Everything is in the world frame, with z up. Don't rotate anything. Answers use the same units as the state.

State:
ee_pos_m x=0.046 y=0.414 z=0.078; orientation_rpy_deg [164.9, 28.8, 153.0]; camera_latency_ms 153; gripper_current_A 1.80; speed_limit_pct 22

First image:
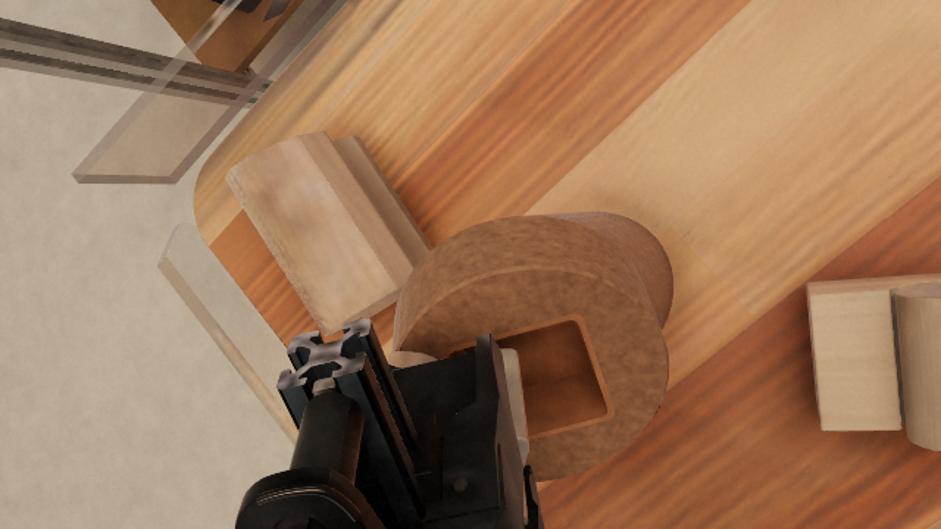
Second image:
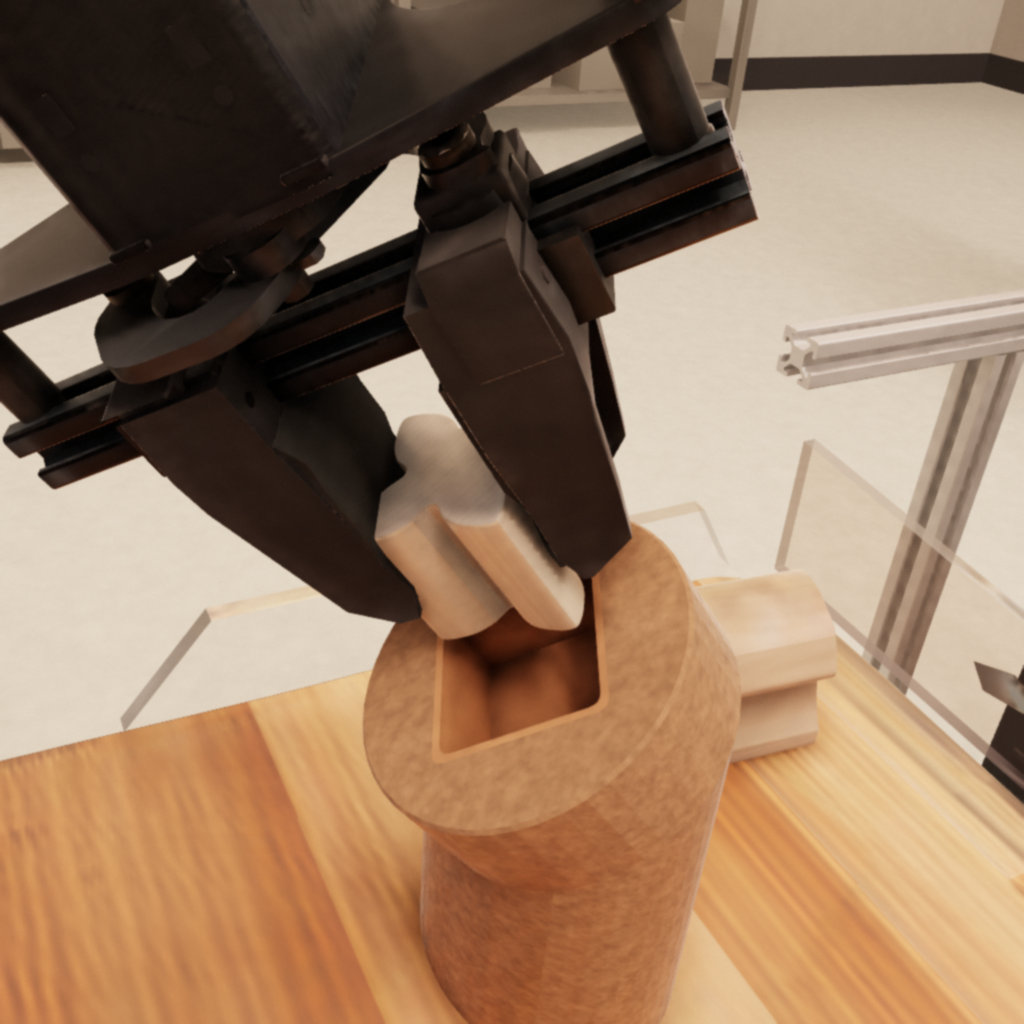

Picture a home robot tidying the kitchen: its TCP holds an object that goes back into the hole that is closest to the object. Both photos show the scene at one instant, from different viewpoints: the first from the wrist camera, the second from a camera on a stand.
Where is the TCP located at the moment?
x=0.046 y=0.414 z=0.078
